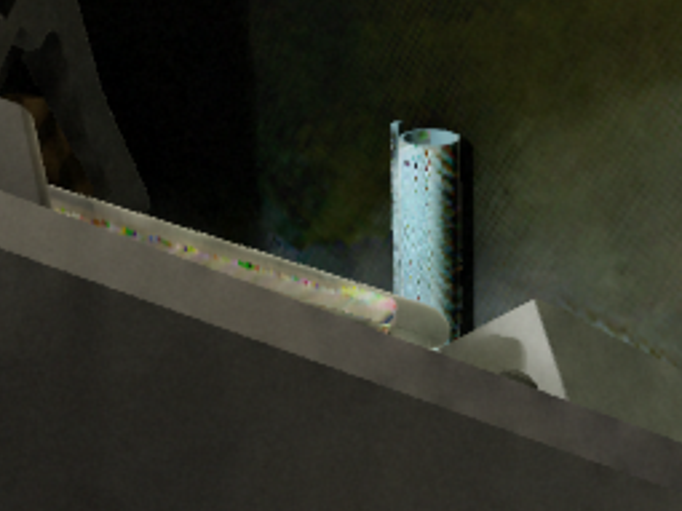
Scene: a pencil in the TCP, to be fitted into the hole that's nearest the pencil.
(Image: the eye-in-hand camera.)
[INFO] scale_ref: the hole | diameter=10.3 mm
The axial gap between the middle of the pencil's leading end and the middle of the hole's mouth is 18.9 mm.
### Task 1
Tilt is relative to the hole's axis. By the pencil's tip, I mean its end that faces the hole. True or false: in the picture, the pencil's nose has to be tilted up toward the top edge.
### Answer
False
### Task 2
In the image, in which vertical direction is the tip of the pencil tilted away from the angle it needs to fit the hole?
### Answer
Up
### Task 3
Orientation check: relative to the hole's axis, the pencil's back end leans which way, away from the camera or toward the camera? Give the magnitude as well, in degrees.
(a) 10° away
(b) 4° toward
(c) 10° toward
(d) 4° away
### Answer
d
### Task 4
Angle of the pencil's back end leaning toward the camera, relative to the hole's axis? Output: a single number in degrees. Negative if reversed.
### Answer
-4
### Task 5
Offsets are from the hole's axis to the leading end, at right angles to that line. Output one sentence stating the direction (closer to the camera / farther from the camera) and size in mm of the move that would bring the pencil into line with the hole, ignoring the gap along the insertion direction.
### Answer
Move it 2 mm closer to the camera.
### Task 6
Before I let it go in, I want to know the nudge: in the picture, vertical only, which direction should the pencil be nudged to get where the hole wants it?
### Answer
Down
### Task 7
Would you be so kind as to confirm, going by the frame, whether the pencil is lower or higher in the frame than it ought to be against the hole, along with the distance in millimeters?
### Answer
Higher, 5 mm
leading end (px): (437, 332)
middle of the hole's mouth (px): (509, 404)
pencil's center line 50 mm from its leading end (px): (178, 252)
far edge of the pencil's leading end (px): (423, 326)
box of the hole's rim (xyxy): [478, 369, 540, 440]
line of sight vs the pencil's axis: 41°
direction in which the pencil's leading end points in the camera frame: [0.77, 0.29, 0.57]
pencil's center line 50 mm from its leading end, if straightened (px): (207, 228)
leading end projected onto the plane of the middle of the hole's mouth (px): (510, 365)
